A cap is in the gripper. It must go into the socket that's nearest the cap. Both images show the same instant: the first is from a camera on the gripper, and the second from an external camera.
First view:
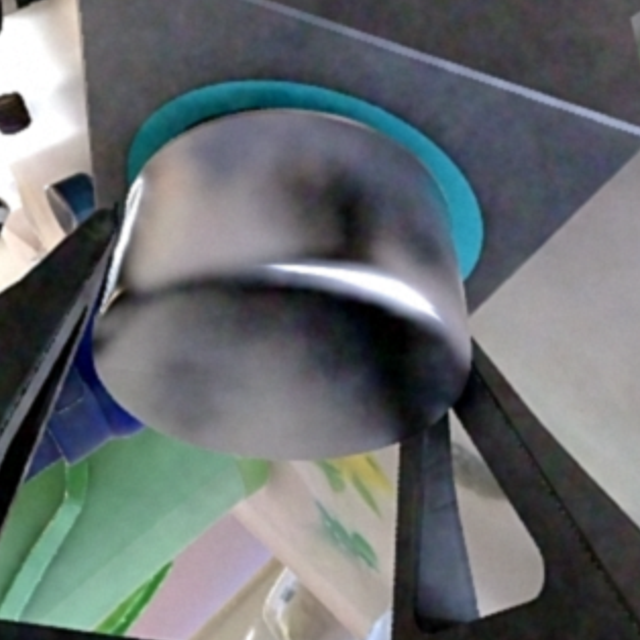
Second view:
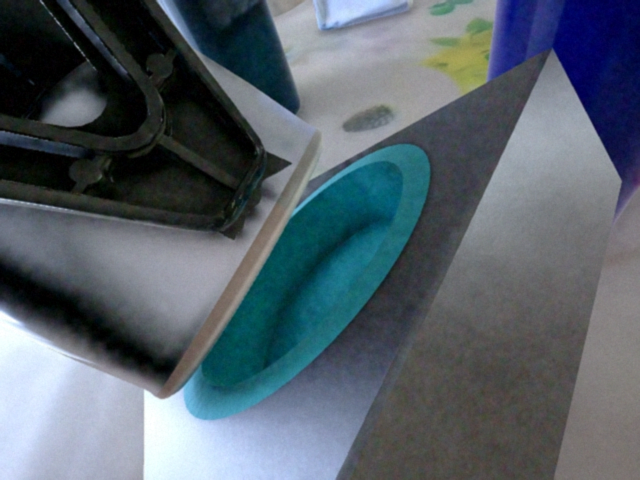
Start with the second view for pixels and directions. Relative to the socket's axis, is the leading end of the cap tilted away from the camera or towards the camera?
Towards
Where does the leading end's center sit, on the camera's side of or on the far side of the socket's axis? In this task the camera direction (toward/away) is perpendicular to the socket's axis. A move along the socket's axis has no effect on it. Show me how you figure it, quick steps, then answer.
The second view: leading end at (250, 256), socket at (292, 256)
The first view: leading end at (288, 237), socket at (297, 227)
Let g be the gap along the axis, d the offset away from the second view's camera, and s the offset downward in the second view
s ≈ 7.2 mm
In the second view it looks 8.0 mm out along the axis: 0.95 g + 0.3 d - 0.01 s = 8.0
In the first view it looks -1.1 mm across the axis (right is positive): 0.95 d + 0.31 s = -1.1
Solving: g = 9.6 mm, d = -3.5 mm
Answer: Camera's side
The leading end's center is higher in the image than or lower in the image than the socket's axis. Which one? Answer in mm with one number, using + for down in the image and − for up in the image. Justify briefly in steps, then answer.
Leading end at (250, 256), socket at (292, 256)
Gap along the axis ≈ 9.5 mm
Pushed straight in, it lands at (278, 279)
Its miss has a component of 26.5 px down in the image
Scale that way ≈ 3.7 px/mm
Offset = 26.5 / 3.7 = 7.2 mm
Answer: 7.2
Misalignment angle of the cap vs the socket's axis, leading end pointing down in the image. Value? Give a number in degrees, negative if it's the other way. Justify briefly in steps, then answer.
Leading end at (250, 256)
10 mm back along its center line: (215, 236)
If it were straight, that would be at (219, 230)
The difference has a component of 7.7 px down in the image
At about 4.13 px/mm, that's 7.7 / 4.13 = 1.9 mm
Its rear end leans asin(1.9 / 10) = 11° that way, so its leading end points up in the image
Answer: -11
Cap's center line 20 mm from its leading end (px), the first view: (284, 310)
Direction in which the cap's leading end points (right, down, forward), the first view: [0.03, -0.70, 0.71]
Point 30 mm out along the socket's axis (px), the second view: (205, 180)
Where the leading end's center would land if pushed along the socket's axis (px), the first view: (298, 206)
